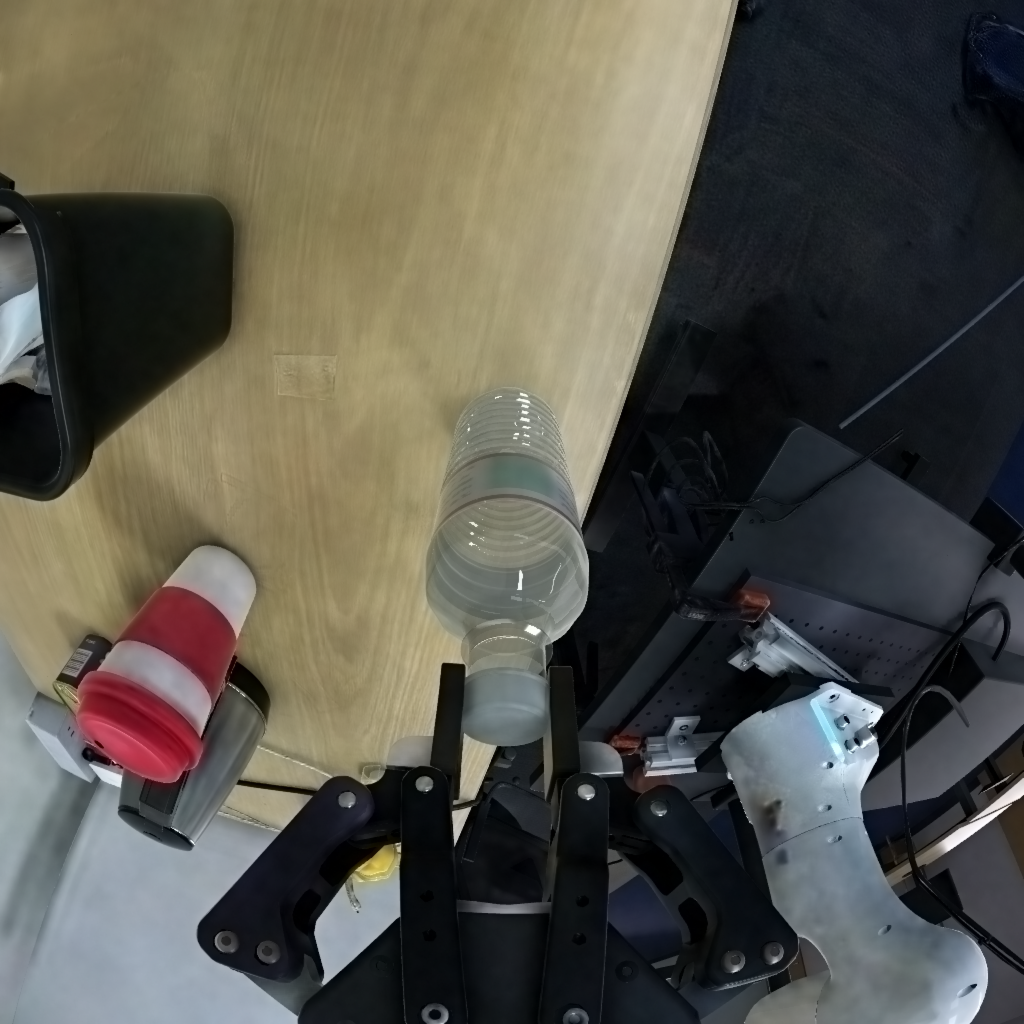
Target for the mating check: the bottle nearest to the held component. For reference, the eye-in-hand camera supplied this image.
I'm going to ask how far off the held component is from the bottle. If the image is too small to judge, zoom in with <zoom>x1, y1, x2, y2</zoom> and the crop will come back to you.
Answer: <zoom>430, 610, 570, 750</zoom>
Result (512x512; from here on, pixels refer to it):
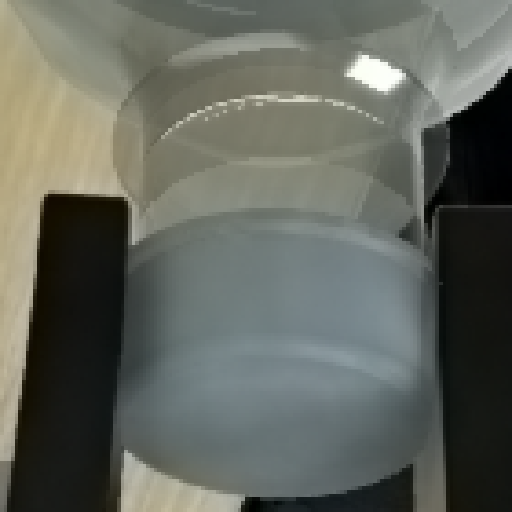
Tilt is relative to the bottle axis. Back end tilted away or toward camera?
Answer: away
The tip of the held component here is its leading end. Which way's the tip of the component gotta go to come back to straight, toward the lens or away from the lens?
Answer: Away
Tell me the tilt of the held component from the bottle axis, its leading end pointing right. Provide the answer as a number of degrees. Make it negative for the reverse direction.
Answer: 1
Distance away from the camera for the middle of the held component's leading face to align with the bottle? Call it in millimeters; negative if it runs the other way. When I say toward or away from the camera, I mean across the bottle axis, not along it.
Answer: 0.3
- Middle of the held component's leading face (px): [276, 305]
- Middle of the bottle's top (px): [281, 188]
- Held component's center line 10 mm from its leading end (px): [273, 407]
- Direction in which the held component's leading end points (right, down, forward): [0.01, -0.61, 0.79]
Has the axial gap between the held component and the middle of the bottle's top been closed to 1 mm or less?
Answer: No
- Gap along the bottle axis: 13.4 mm
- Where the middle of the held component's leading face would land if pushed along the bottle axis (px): [276, 185]
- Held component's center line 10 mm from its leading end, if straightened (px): [275, 402]
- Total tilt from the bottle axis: 5°
